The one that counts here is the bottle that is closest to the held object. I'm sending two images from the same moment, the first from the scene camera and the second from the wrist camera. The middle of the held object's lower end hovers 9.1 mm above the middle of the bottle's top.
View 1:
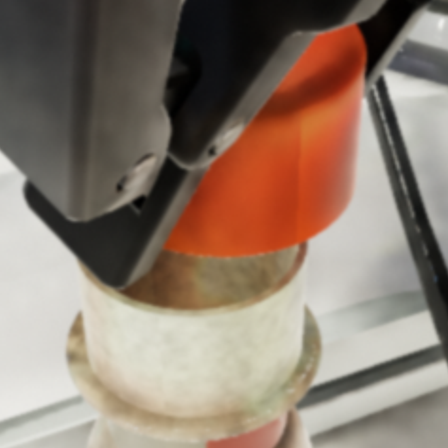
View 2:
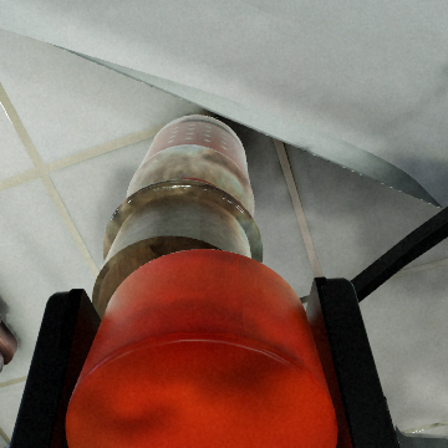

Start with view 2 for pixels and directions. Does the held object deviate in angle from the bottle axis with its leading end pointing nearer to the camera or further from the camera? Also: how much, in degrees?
0°
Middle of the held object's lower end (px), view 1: (224, 174)
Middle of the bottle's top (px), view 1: (192, 238)
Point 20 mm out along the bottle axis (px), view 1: (189, 135)
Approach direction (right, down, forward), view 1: [-0.09, 0.71, 0.70]
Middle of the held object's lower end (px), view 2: (205, 338)
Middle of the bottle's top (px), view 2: (174, 309)
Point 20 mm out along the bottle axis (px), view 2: (164, 376)
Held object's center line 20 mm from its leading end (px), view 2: (201, 420)
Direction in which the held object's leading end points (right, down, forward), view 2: [0.02, -0.38, 0.92]
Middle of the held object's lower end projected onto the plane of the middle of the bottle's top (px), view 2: (206, 310)
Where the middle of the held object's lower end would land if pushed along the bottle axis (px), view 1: (224, 218)

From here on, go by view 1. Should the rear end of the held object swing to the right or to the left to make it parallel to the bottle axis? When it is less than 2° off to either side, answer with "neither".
neither
